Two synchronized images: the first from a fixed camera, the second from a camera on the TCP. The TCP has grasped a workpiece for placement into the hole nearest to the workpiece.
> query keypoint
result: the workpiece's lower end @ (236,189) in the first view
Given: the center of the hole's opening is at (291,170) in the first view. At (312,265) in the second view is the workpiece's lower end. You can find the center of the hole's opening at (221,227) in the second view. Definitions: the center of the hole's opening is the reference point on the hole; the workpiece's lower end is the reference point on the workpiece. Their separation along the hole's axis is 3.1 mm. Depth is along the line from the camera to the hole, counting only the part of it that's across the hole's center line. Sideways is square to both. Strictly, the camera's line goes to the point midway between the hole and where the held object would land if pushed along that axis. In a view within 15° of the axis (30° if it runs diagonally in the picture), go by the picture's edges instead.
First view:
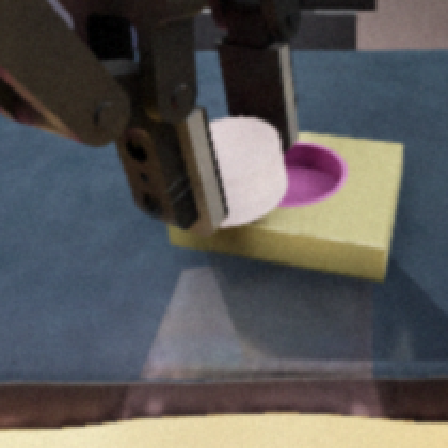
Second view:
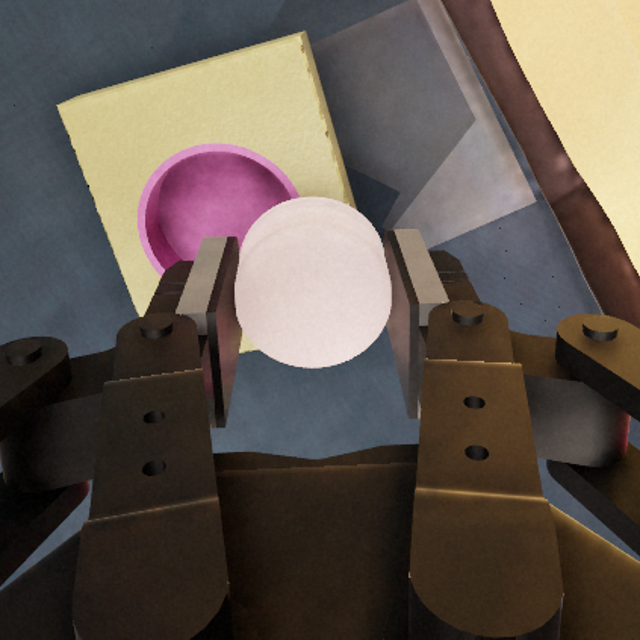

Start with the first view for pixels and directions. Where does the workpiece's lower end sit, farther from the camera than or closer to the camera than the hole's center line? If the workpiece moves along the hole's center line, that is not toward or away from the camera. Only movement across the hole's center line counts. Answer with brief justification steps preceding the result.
The first view: leading end at (236,189), hole at (291,170)
The second view: leading end at (312,265), hole at (221,227)
Let g be the gap along the axis, d the offset away from the first view's camera, and s the offset to the right in the first view
s ≈ -18.2 mm
In the first view it looks -4.6 mm out along the axis: 0.83 g + 0.56 d + 0.04 s = -4.6
In the second view it looks -2.8 mm out along the axis: 0.39 g + 0.86 d - 0.33 s = -2.8
Solving: g = 3.2 mm, d = -11.7 mm
Final answer: closer
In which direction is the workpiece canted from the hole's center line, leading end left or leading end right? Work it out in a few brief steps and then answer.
Leading end at (236,189)
10 mm back along its center line: (230,163)
If it were straight, that would be at (233,161)
The difference has a component of 3.1 px left
At about 3.37 px/mm, that's 3.1 / 3.37 = 0.9 mm
Its tail end leans asin(0.9 / 10) = 5° that way, so its leading end points right
Final answer: right
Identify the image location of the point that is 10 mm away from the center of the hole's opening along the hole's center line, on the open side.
(290,145)
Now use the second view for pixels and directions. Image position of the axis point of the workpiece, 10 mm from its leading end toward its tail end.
(312,285)
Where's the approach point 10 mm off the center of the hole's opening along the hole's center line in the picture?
(212,243)
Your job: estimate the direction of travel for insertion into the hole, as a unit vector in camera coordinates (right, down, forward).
[0.06, -0.30, 0.95]
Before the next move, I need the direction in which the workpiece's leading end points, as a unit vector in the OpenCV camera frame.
[-0.04, -0.34, 0.94]
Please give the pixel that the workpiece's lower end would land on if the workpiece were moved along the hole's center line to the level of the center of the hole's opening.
(313,260)
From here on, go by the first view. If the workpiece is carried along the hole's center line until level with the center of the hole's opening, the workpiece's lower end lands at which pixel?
(236,197)
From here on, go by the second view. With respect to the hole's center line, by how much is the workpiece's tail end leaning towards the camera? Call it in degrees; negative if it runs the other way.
0
